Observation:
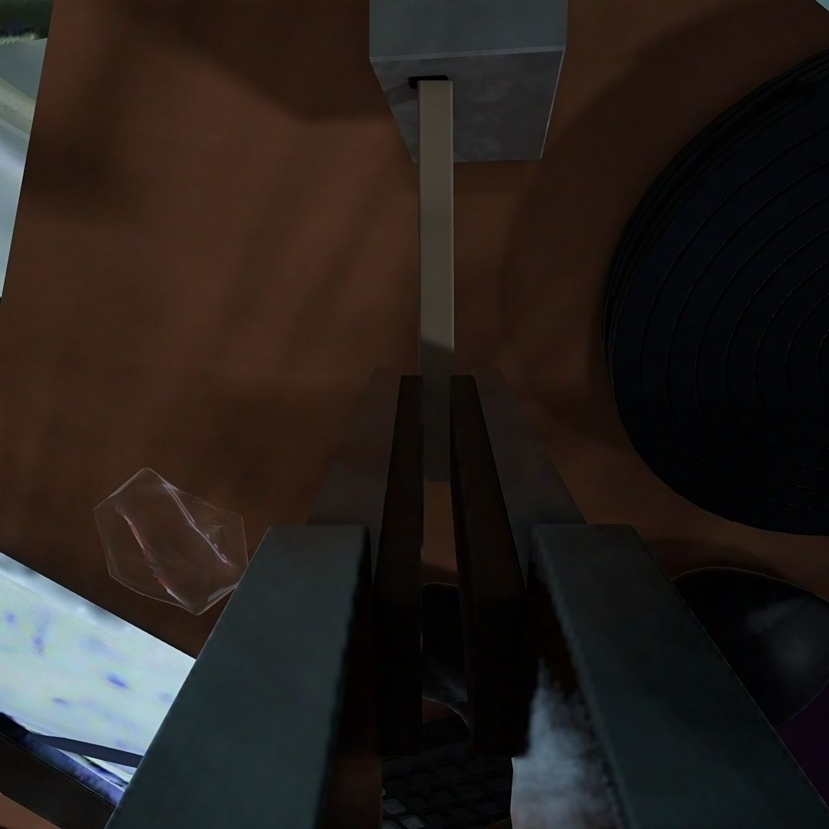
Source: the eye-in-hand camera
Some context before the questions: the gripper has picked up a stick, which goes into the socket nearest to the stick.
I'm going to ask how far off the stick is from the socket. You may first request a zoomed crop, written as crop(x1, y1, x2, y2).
crop(320, 40, 610, 330)
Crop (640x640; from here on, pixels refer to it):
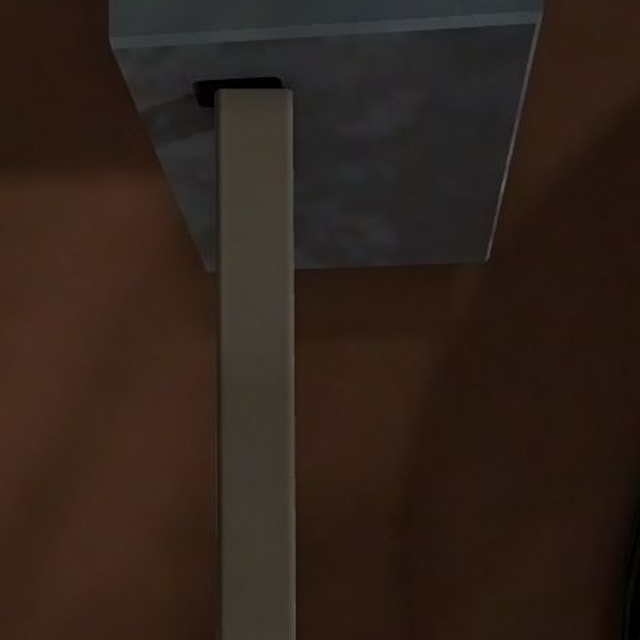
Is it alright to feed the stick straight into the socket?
Not yet. Tilt the stick's rear end 7.1° farther from the camera, pivoting on its leading end. Roll it 8.1° counterclockwise, as seen from its rear end. Move the stick 1 mm left. Then guide it straight in.
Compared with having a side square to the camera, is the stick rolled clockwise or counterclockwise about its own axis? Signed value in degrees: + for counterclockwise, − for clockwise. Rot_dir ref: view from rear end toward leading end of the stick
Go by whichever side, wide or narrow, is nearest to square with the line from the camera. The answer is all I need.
-2.2
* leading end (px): (253, 102)
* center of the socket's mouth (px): (238, 92)
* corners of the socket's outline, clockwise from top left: (190, 81), (280, 76), (285, 103), (199, 107)
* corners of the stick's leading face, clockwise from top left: (214, 88), (293, 88), (290, 115), (214, 116)
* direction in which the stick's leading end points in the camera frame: [0.00, -1.00, 0.03]
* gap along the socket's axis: 1 mm
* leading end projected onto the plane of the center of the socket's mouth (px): (253, 94)
